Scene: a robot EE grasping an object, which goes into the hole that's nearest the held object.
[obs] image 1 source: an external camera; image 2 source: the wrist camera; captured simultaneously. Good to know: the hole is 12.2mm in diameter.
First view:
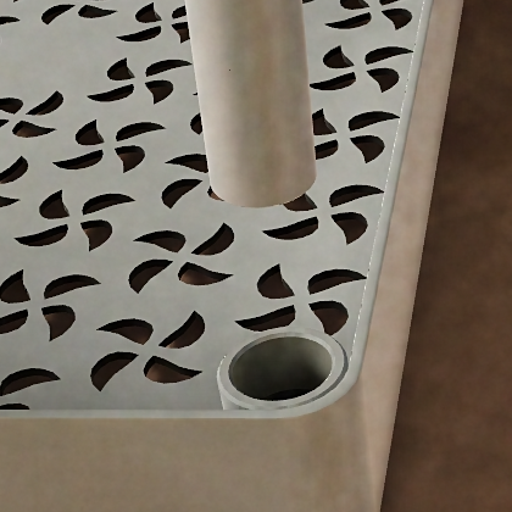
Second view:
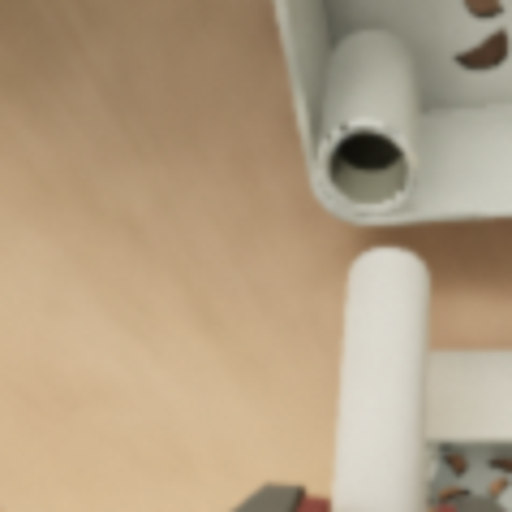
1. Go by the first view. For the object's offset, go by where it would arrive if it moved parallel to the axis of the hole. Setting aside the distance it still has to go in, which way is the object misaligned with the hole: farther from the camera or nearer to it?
Farther
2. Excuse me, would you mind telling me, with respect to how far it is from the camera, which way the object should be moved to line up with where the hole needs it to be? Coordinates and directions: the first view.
Nearer the camera
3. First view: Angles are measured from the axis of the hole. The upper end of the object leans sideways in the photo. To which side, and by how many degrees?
Right, 3°
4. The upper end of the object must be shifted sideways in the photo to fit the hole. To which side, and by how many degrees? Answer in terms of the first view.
Left, 3°
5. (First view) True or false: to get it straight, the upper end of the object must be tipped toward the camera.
False
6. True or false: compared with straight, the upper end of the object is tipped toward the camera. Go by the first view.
True
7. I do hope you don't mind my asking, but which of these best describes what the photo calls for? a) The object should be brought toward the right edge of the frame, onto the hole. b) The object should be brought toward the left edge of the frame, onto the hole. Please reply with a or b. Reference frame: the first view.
b
